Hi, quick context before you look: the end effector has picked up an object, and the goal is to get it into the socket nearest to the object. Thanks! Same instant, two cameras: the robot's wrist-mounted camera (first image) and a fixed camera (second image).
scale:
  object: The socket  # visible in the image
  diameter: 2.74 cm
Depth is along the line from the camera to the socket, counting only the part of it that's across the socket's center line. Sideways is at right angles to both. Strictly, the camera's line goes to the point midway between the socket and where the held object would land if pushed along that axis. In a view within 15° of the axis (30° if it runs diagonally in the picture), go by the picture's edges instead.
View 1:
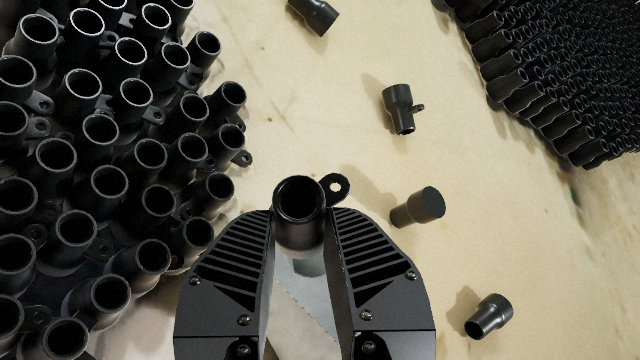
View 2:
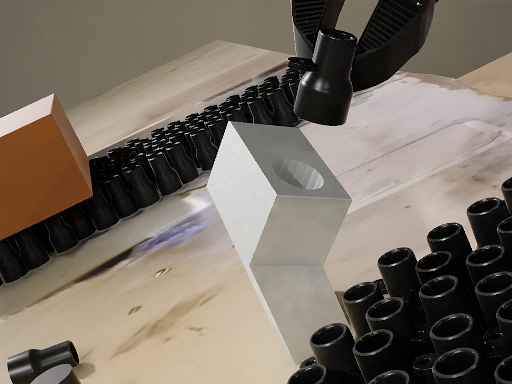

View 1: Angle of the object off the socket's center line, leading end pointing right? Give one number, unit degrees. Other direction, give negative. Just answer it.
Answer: -6

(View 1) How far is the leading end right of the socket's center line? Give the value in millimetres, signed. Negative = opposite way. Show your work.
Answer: Leading end at (301, 228), socket at (312, 249)
Gap along the axis ≈ 34.2 mm
Pushed straight in, it lands at (313, 249)
Its miss has a component of 1.2 px right
Scale that way ≈ 2.09 px/mm
Offset = 1.2 / 2.09 = 0.6 mm
Answer: 0.6

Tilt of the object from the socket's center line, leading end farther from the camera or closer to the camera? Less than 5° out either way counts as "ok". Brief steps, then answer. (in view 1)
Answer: Leading end at (301, 228)
30 mm back along its center line: (299, 208)
If it were straight, that would be at (286, 204)
The difference has a component of 9.6 px closer to the camera
At about 2.53 px/mm, that's 9.6 / 2.53 = 3.8 mm
Its tail end leans asin(3.8 / 30) = 7° that way, so its leading end points farther from the camera
Answer: Farther
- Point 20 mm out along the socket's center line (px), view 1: (305, 237)
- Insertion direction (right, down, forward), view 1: [0.15, 0.38, 0.91]
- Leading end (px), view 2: (319, 115)
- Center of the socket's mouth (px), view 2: (298, 173)
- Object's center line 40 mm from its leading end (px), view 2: (338, 36)
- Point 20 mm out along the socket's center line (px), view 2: (311, 140)
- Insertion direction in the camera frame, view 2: [-0.30, 0.81, 0.50]
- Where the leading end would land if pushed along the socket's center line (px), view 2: (297, 173)
